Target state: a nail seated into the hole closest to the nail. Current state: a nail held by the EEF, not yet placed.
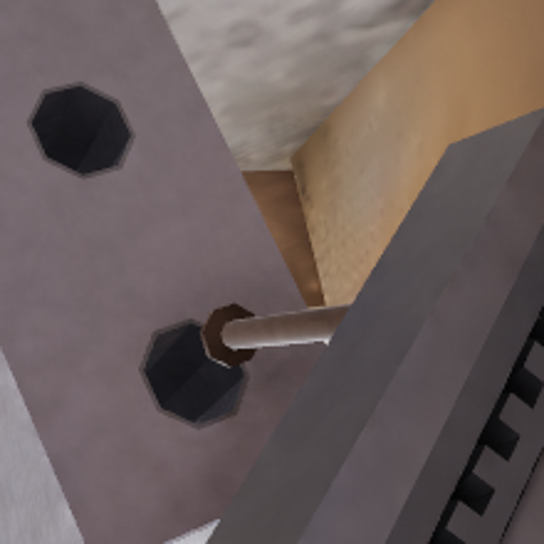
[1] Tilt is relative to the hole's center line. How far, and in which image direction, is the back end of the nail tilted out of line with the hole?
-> 4° to the right
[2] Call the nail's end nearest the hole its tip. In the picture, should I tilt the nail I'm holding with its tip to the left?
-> No
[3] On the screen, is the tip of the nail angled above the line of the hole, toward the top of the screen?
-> Yes
